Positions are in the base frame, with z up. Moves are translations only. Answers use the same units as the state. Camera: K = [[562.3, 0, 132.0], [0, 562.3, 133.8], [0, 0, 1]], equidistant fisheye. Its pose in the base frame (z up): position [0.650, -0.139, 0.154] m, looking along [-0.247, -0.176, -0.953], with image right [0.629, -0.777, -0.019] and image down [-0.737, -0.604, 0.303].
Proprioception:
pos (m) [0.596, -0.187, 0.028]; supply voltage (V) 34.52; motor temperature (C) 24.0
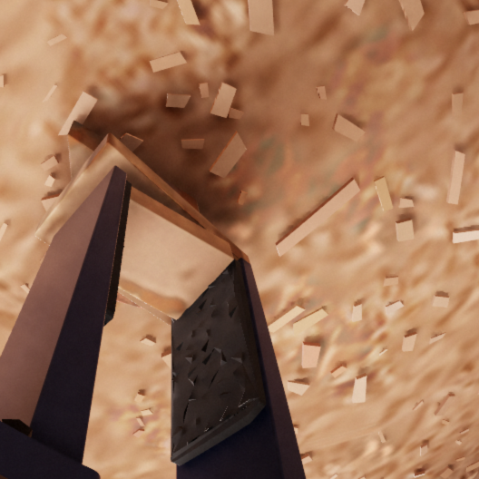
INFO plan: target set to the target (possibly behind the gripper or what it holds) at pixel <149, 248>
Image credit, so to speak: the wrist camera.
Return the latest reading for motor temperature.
24.0 C

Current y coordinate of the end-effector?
-0.187 m

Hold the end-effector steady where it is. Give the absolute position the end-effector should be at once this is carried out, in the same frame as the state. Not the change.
[0.596, -0.187, 0.028]

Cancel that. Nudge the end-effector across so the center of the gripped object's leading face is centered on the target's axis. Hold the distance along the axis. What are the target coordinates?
[0.593, -0.188, 0.028]
